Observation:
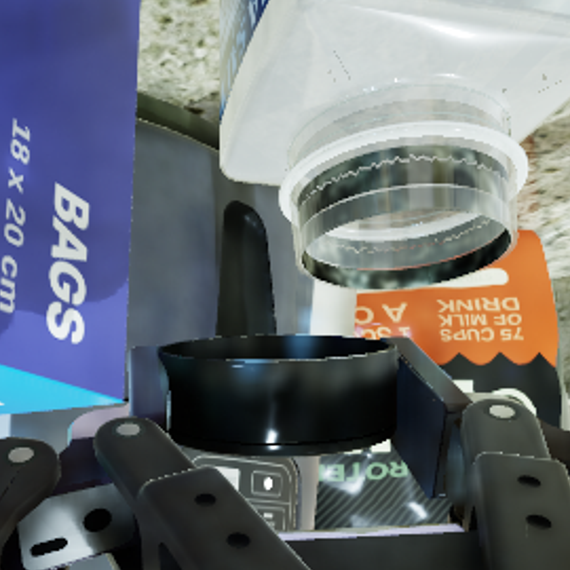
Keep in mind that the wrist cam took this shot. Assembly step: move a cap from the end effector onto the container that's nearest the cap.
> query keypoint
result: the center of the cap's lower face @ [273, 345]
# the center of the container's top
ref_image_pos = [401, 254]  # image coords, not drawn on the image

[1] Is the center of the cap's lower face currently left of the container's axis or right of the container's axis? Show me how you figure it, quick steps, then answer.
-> Leading end at [273, 345], container at [401, 254]
Gap along the axis ≈ 21.5 mm
Pushed straight on, it lands at [271, 259]
Its miss has a component of 130.7 px left
Scale that way ≈ 4.37 px/mm
Offset = 130.7 / 4.37 = 29.9 mm
Answer: Left
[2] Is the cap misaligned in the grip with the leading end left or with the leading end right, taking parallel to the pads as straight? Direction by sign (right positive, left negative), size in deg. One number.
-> 0
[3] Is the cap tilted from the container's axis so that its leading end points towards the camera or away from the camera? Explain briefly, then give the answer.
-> If it were straight, the cap would be seen about 74° from end-on
It's seen about 96° from end-on
Its rear end leans 96 - 74 = 22° away from the camera, so its leading end points towards the camera
Answer: Towards
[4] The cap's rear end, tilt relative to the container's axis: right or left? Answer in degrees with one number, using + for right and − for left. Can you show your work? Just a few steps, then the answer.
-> Leading end at [273, 345]
10 mm back along its center line: [273, 388]
If it were straight, that would be at [273, 388]
The difference has a component of 1.7 px left
At about 4.38 px/mm, that's 1.7 / 4.38 = 0.4 mm
Its rear end leans asin(0.4 / 10) = 2° that way, so its leading end points right
Answer: -2
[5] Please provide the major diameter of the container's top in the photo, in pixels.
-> 224
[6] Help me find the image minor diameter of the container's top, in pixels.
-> 81
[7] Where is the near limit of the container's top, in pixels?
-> [410, 207]
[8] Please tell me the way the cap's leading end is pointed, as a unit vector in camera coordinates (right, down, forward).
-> [-0.03, -0.99, -0.12]
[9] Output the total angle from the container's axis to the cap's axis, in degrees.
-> 22
